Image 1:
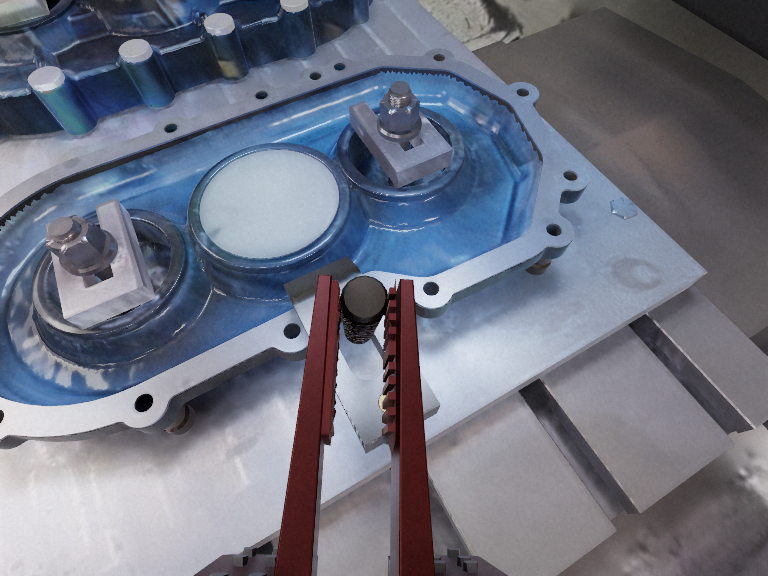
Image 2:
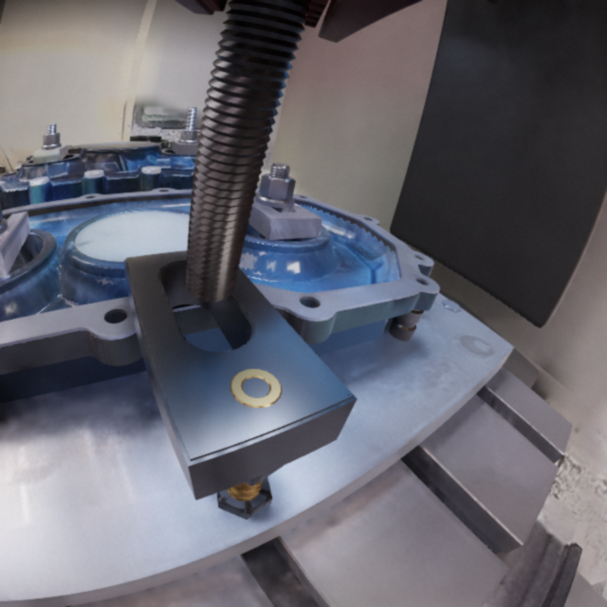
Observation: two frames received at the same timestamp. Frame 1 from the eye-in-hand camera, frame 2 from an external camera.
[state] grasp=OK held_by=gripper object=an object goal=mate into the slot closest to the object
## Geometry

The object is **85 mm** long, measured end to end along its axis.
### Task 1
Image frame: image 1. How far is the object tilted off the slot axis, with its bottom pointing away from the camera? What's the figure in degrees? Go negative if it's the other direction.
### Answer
17.5
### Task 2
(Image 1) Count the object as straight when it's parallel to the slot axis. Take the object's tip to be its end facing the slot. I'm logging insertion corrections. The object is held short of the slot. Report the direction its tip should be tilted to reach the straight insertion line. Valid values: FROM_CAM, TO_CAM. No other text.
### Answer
TO_CAM
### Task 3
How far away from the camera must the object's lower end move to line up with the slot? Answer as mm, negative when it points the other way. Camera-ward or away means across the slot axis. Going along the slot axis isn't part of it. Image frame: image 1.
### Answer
-1.2
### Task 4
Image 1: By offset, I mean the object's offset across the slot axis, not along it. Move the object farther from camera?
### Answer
No
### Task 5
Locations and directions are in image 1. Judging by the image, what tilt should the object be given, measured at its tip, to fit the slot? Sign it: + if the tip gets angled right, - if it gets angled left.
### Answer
1.9°
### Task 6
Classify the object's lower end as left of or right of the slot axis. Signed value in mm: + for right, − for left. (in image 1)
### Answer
2.8
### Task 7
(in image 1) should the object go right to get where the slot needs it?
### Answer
no
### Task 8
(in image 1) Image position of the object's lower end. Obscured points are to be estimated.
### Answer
[358, 329]
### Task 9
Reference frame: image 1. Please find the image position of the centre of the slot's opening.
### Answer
[354, 335]
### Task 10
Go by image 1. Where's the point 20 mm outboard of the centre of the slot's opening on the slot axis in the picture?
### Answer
[351, 319]
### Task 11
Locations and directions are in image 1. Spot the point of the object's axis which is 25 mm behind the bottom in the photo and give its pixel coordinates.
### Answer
[360, 322]
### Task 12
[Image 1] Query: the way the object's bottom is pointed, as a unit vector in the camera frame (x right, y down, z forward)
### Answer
[-0.08, 0.21, 0.98]
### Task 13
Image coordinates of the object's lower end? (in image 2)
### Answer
[210, 282]
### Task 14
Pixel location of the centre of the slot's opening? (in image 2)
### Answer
[200, 297]
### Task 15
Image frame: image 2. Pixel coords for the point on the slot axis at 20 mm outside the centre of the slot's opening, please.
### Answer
[203, 234]
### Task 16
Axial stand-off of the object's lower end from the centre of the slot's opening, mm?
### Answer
4.5 mm
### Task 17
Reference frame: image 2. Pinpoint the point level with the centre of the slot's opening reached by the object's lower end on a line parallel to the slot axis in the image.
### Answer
[209, 295]
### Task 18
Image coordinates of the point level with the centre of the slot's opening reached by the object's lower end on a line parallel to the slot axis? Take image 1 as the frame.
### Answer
[359, 332]
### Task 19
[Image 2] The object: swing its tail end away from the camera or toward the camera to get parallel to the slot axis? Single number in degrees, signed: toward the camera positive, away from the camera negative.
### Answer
-17.4
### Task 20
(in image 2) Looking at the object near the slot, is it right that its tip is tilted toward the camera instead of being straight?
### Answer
No
